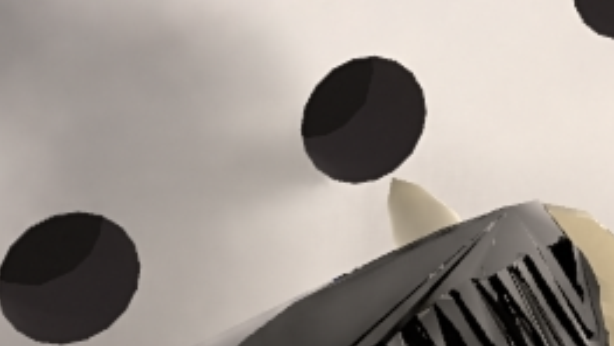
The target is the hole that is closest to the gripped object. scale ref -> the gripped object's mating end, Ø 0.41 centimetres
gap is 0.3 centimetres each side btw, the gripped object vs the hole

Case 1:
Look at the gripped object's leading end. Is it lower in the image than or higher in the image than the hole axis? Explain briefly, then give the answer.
Leading end at (391, 177), hole at (364, 120)
Gap along the axis ≈ 3.8 mm
Pushed straight in, it lands at (372, 160)
Its miss has a component of 41.3 px toward the bottom of the picture
Scale that way ≈ 12.2 px/mm
Offset = 41.3 / 12.2 = 3.4 mm
Answer: lower
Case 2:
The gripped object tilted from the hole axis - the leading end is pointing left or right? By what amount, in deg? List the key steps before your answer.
Leading end at (391, 177)
10 mm back along its center line: (425, 231)
If it were straight, that would be at (446, 225)
The difference has a component of 21.1 px left
At about 13.31 px/mm, that's 21.1 / 13.31 = 1.6 mm
Its rear end leans asin(1.6 / 10) = 9° that way, so its leading end points right
Answer: right, 9 degrees
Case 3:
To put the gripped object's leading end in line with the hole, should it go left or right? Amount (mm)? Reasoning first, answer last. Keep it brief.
Leading end at (391, 177), hole at (364, 120)
Gap along the axis ≈ 3.8 mm
Pushed straight in, it lands at (372, 160)
Its miss has a component of 6.5 px right
Scale that way ≈ 12.38 px/mm
Offset = 6.5 / 12.38 = 0.5 mm
Answer: left, 0.5 mm
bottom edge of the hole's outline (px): (367, 182)
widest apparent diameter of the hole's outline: 136 px
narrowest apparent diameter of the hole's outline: 116 px
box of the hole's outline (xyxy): [301, 56, 426, 183]
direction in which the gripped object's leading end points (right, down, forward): [-0.32, -0.31, 0.90]
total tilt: 9 degrees
